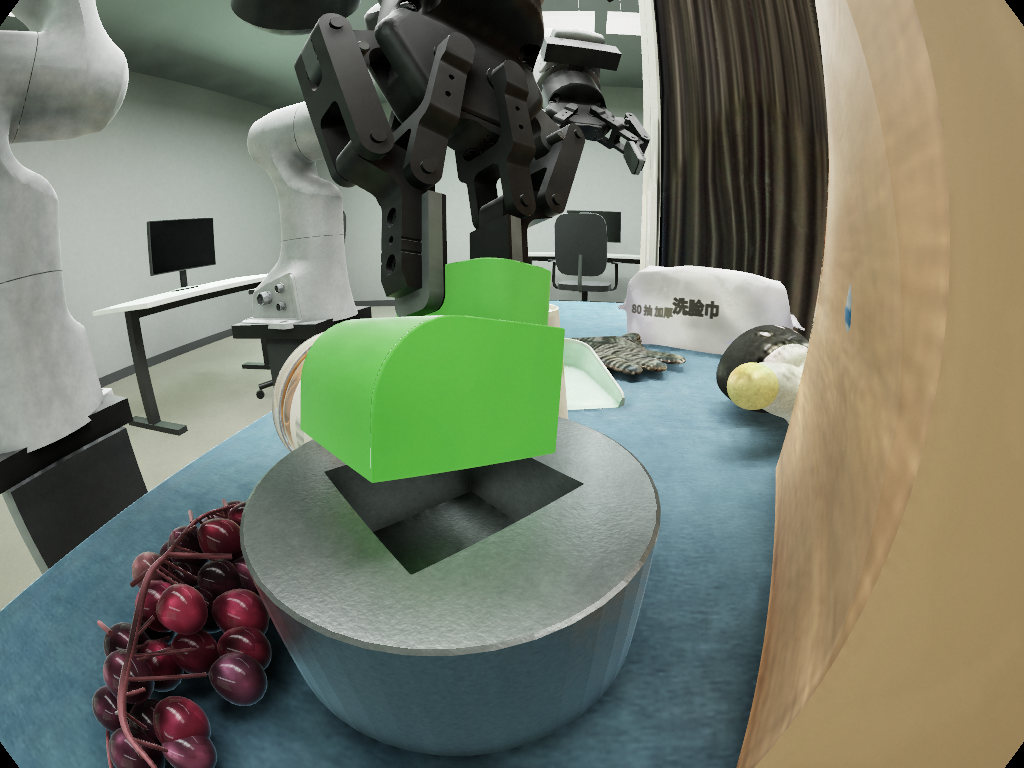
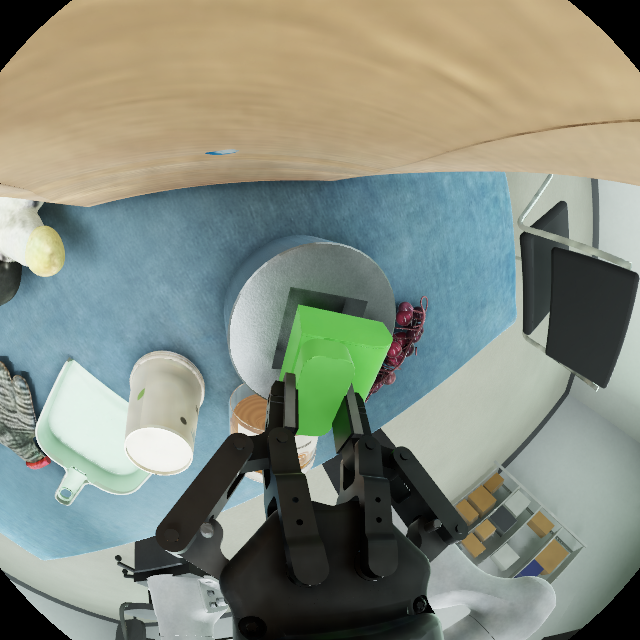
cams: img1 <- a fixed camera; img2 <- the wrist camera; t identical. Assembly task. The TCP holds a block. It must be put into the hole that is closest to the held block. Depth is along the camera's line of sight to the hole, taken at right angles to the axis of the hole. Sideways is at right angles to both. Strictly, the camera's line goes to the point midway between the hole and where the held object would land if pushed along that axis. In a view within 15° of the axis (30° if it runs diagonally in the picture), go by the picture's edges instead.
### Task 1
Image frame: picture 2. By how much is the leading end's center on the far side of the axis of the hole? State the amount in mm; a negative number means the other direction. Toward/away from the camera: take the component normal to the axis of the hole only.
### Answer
7.9
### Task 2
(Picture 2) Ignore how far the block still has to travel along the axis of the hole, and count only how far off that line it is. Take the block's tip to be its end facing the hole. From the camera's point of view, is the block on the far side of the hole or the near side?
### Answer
The far side
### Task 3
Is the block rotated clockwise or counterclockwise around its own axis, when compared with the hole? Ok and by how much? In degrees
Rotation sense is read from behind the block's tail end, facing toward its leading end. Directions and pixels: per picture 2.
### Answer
1° counterclockwise
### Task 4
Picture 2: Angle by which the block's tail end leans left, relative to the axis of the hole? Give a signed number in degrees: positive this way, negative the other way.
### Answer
14
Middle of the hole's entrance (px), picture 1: (446, 480)
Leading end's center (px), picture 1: (419, 442)
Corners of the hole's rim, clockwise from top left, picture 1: (323, 471), (467, 424), (584, 483), (410, 575)
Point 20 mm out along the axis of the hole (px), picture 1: (441, 424)
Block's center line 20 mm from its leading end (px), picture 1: (421, 379)
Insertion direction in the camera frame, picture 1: [0.01, 0.95, 0.32]
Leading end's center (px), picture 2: (329, 351)
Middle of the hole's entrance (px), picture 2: (320, 334)
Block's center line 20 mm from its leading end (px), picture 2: (334, 367)
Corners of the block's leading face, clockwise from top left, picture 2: (298, 304), (382, 322), (354, 388), (279, 378)
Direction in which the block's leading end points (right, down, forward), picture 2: [-0.12, -0.44, 0.89]
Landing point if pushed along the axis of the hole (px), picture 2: (323, 343)
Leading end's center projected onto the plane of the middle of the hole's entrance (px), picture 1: (422, 476)
